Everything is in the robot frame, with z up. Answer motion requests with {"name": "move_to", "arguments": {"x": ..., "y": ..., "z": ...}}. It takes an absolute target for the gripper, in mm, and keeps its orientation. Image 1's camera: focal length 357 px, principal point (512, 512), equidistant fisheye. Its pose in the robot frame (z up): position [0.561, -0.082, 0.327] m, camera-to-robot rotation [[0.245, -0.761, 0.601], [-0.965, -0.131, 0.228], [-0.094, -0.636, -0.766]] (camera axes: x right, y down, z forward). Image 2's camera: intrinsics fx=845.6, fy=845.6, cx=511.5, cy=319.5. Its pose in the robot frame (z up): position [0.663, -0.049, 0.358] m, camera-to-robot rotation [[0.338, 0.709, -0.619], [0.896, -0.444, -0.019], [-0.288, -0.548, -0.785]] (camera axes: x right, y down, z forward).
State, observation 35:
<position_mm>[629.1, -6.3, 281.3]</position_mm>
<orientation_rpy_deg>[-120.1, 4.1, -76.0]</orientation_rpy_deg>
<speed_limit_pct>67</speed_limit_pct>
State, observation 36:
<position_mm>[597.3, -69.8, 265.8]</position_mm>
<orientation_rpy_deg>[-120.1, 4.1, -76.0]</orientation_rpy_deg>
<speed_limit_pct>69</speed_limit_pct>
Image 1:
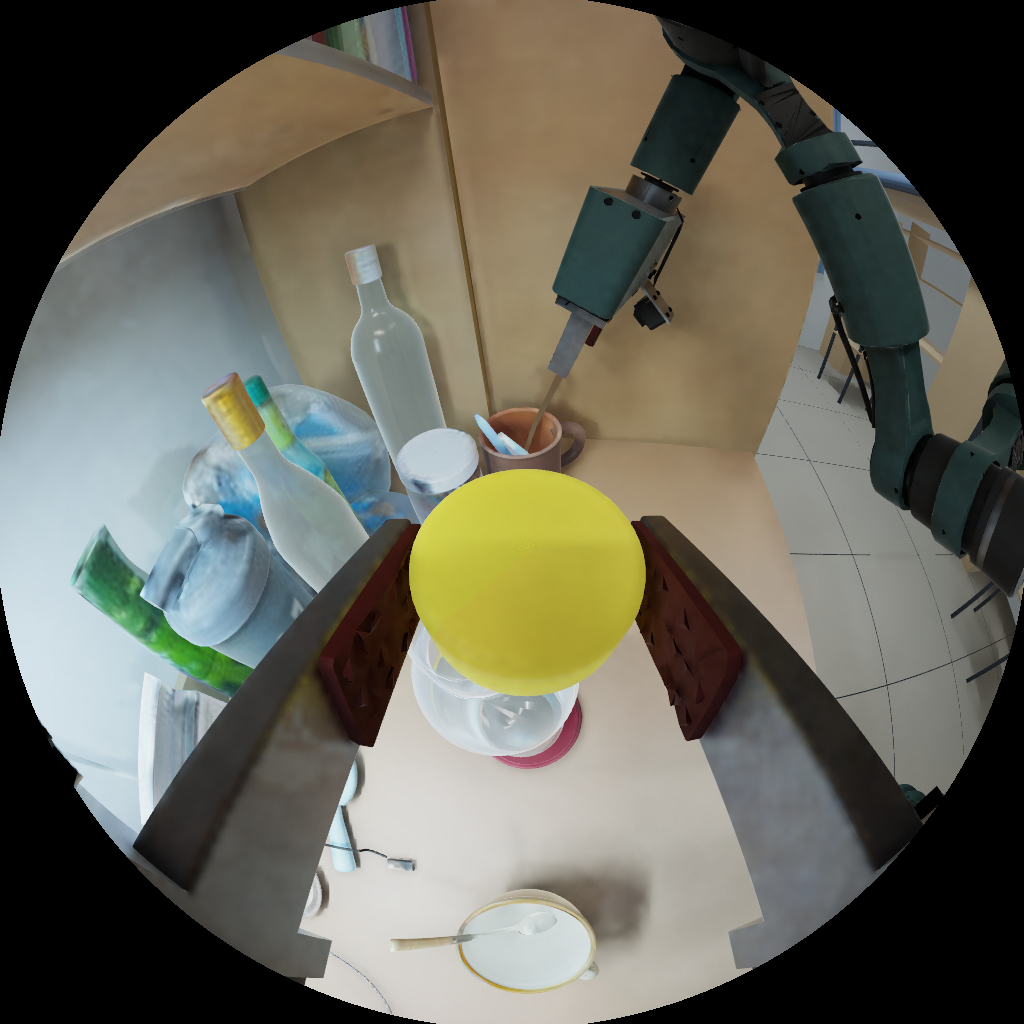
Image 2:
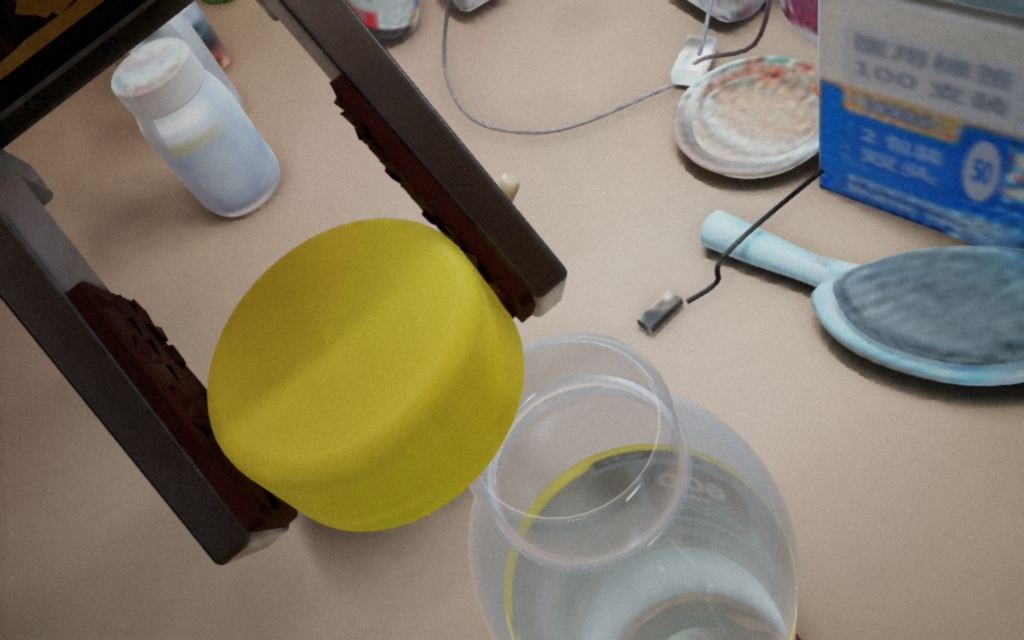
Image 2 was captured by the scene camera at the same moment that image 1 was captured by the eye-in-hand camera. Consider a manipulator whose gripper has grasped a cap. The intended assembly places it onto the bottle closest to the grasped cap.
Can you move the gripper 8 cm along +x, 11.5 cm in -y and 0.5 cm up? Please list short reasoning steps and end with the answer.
Now at [597.3, -69.8, 265.8]
Move by [80.0, -115.0, 5.0]
x: 597.3 + 80.0 = 677.3
y: -69.8 - 115.0 = -184.8
z: 265.8 + 5.0 = 270.8
Answer: {"name": "move_to", "arguments": {"x": 677.3, "y": -184.8, "z": 270.8}}
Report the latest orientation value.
[-120.1, 4.1, -76.0]
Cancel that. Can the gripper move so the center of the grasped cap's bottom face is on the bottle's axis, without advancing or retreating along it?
{"name": "move_to", "arguments": {"x": 598.2, "y": -50.7, "z": 265.8}}
